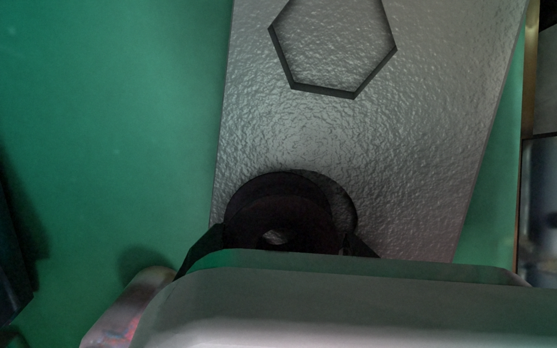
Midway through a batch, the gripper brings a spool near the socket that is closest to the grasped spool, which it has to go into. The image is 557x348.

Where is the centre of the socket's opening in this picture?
(299, 225)
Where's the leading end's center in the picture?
(277, 223)
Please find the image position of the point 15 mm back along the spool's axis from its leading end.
(282, 248)
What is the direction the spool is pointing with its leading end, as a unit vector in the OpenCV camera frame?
[-0.08, -0.39, 0.92]
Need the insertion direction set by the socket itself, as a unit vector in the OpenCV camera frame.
[0.13, -0.36, 0.92]
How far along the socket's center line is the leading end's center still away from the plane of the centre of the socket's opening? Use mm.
5.2 mm
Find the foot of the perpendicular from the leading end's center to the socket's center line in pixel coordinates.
(297, 232)
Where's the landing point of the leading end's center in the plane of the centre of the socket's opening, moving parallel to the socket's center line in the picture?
(280, 216)
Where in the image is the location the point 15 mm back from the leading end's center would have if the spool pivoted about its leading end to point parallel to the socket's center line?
(270, 247)
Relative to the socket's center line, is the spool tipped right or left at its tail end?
right
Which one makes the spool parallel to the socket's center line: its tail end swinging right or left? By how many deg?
left, 12°
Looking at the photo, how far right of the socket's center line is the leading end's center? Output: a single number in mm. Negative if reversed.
-6.5
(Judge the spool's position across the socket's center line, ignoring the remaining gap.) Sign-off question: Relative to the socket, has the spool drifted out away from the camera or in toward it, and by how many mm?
In toward the camera, 1.4 mm
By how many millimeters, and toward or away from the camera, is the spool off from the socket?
1.4 mm toward the camera.
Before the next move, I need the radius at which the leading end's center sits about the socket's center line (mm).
6.6 mm
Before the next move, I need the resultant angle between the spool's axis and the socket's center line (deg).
12°
